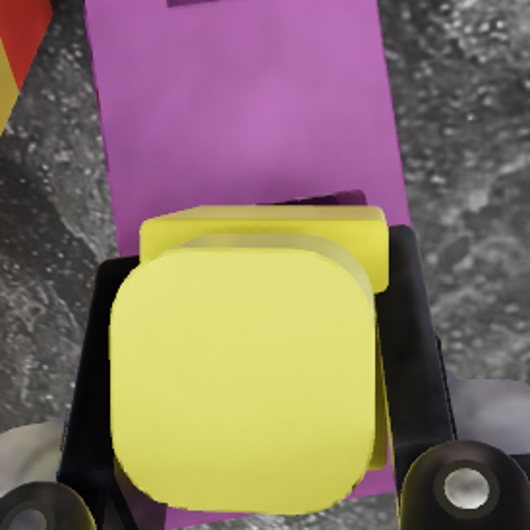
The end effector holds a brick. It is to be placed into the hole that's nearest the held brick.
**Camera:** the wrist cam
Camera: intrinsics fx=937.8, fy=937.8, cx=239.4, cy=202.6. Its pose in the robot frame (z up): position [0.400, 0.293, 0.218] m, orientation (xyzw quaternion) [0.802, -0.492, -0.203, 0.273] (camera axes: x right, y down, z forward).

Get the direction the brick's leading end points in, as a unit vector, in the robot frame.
[-0.50, -0.34, -0.80]

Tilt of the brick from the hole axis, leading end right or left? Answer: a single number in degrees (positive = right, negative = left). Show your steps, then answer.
Leading end at (287, 300)
50 mm back along its center line: (249, 365)
If it were straight, that would be at (338, 334)
The difference has a component of 87.9 px left
At about 8.81 px/mm, that's 87.9 / 8.81 = 10.0 mm
Its tail end leans asin(10.0 / 50) = 12° that way, so its leading end points right
=> +12

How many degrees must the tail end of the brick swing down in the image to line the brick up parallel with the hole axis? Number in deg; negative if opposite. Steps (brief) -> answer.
Leading end at (287, 300)
50 mm back along its center line: (249, 365)
If it were straight, that would be at (338, 334)
The difference has a component of 31.6 px down in the image
At about 8.89 px/mm, that's 31.6 / 8.89 = 3.6 mm
Its tail end leans asin(3.6 / 50) = 4° that way, so its leading end points up in the image
=> -4

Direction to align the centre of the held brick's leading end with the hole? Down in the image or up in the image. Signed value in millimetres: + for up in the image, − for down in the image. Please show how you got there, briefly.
Leading end at (287, 300), hole at (282, 300)
Gap along the axis ≈ 7.7 mm
Pushed straight in, it lands at (282, 297)
Its miss has a component of 3.3 px up in the image
Scale that way ≈ 5.76 px/mm
Offset = 3.3 / 5.76 = 0.6 mm
=> -0.6

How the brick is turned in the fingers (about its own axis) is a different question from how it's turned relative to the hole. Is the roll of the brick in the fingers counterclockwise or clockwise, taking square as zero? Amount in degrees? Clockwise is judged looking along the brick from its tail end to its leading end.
clockwise, 7°

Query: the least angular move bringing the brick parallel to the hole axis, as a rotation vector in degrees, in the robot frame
[6, 8, -7]

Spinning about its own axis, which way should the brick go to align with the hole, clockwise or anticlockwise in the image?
It should go anticlockwise.

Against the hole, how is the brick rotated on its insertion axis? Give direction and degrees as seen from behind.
Clockwise 8°
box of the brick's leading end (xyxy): [193, 205, 383, 398]
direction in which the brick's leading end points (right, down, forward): [0.14, -0.04, 0.99]
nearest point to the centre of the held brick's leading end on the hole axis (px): (287, 304)
